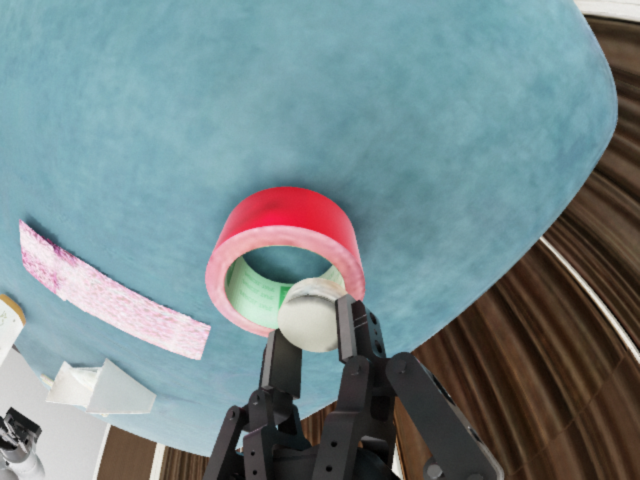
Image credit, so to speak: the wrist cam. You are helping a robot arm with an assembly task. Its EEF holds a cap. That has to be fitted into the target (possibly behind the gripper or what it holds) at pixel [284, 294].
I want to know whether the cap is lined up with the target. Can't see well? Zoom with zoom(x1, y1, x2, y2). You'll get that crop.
zoom(190, 110, 490, 410)
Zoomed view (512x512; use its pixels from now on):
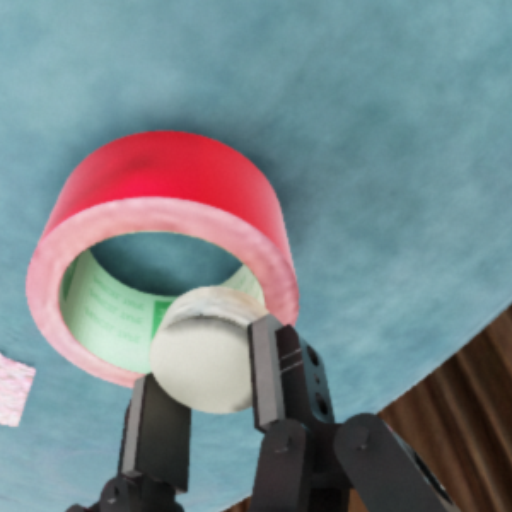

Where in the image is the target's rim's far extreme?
[163, 377]

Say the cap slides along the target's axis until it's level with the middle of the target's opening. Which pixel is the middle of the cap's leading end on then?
[219, 314]

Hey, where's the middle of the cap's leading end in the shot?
[220, 336]

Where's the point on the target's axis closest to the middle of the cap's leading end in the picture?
[158, 336]

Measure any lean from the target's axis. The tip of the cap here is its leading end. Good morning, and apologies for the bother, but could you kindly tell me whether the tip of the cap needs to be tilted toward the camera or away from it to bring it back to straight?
Toward

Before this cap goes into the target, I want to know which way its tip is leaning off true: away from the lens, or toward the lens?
Away from the lens

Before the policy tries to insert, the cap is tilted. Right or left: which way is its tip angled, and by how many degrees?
Right, 12 degrees

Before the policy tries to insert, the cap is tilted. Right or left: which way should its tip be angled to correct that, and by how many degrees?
Left, 12 degrees

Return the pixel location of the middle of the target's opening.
[160, 315]

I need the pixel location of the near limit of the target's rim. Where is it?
[158, 230]
